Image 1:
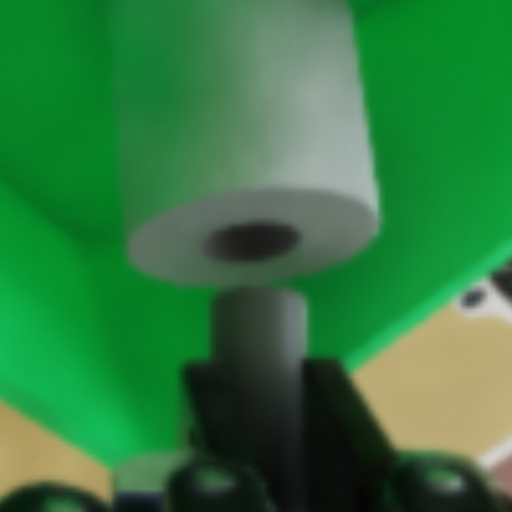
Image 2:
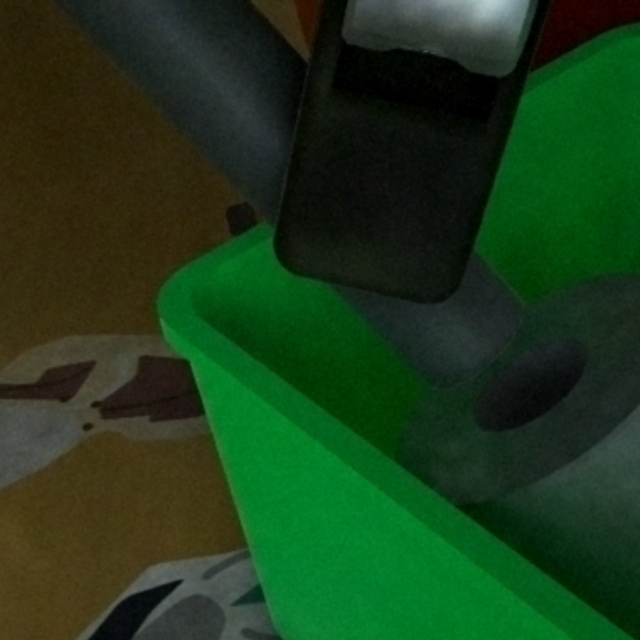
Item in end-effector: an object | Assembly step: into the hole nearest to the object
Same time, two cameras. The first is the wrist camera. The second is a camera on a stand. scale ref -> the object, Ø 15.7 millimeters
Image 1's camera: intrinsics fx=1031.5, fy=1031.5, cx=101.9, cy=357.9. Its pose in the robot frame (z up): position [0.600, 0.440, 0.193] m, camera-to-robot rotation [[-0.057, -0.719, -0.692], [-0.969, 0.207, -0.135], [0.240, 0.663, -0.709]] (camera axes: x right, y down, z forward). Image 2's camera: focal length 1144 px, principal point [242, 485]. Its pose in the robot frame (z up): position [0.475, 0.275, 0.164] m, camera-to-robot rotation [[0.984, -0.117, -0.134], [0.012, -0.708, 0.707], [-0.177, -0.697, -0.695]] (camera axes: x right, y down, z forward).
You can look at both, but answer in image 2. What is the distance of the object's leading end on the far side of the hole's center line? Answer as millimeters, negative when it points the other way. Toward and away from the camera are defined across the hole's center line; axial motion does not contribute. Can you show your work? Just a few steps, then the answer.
Image 2: leading end at [479, 349], hole at [528, 384]
Image 1: leading end at [256, 294], hole at [250, 243]
Let g be the gap along the axis, d the offset away from image 2's camera, and s the offset to the right in image 2
s ≈ -2.2 mm
In image 2 it looks 7.2 mm out along the axis: 0.88 g + 0.48 d = 7.2
In image 1 it looks 0.1 mm across the axis (right is positive): -1.0 d - 0.02 s = 0.1
Solving: g = 8.2 mm, d = -0.1 mm
Final answer: -0.1

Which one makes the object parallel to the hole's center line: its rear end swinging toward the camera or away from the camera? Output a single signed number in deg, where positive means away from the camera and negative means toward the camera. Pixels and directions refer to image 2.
-5
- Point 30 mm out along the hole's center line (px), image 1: [268, 418]
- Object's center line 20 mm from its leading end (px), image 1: [257, 413]
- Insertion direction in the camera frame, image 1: [-0.05, -0.96, 0.29]
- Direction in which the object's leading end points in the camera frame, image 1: [0.01, -0.98, 0.18]
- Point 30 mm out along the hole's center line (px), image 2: [393, 206]
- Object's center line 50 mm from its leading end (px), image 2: [195, 48]
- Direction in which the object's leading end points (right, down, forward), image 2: [0.70, 0.65, 0.29]
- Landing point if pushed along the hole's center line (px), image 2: [514, 395]
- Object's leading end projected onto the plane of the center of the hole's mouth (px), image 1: [251, 248]
